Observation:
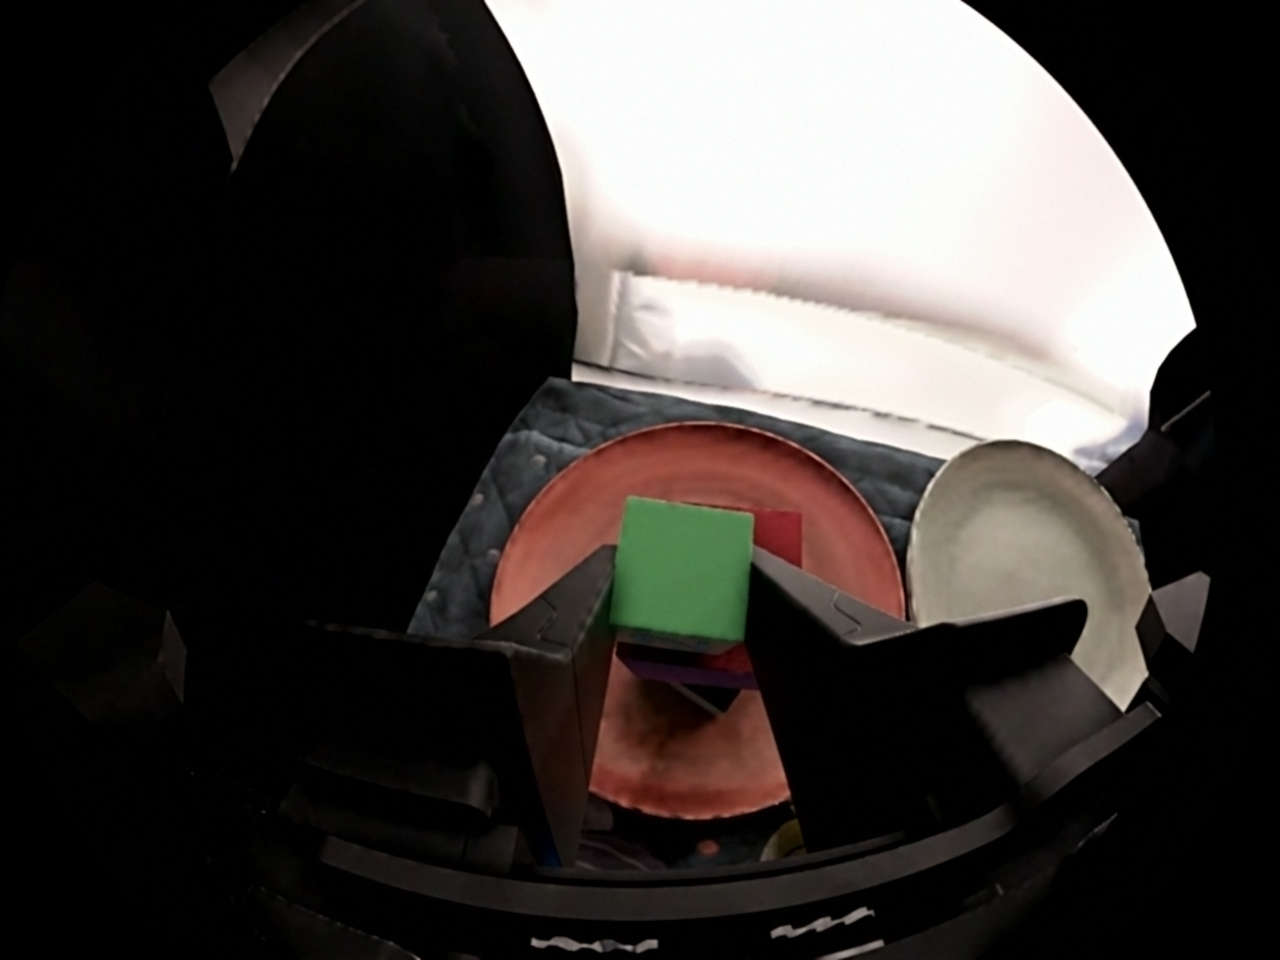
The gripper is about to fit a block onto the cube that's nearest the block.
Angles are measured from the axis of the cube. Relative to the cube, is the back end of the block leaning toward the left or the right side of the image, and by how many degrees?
Toward the right side, 7 degrees

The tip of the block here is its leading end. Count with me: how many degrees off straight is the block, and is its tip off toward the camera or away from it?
4 degrees, away from the camera.

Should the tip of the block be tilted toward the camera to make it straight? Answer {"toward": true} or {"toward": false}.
{"toward": true}

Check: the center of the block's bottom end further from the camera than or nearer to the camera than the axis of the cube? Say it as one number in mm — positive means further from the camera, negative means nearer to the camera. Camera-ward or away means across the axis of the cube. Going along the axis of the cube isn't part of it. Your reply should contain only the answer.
-6.0

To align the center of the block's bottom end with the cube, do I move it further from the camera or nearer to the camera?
Further

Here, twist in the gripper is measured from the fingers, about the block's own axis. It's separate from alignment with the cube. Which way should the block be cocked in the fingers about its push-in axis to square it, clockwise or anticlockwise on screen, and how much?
anticlockwise, 9°
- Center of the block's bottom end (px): (672, 596)
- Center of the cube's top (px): (715, 581)
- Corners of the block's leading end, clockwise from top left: (628, 538), (730, 553), (719, 655), (610, 640)
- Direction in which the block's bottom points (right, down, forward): [-0.01, 0.46, 0.89]
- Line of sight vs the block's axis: 14 degrees
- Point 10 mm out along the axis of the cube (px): (717, 569)
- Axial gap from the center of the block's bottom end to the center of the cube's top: 5.1 mm
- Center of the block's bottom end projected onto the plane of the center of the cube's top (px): (673, 601)
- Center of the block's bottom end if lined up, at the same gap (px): (716, 575)
